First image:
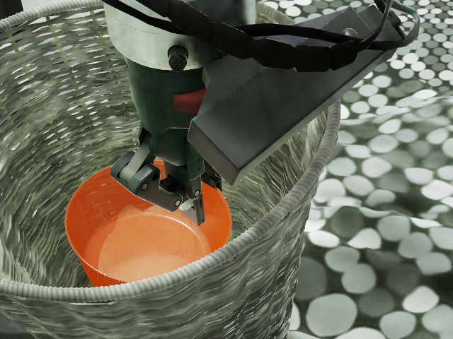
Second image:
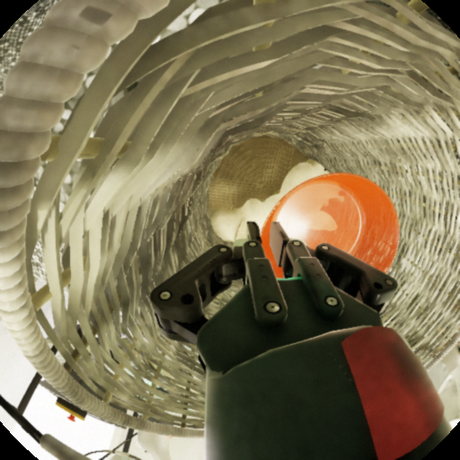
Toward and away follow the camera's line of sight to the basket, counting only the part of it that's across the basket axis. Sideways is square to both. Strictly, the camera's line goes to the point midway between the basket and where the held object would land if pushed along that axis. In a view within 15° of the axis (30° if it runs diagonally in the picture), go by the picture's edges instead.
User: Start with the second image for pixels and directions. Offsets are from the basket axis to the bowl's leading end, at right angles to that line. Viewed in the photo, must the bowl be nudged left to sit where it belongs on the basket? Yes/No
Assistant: Yes

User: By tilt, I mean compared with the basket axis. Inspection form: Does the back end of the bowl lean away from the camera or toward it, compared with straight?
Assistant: The back end leans 5.8° toward the camera.

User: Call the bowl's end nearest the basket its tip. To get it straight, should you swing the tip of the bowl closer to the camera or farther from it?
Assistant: closer

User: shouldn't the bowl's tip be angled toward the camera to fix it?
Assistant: yes
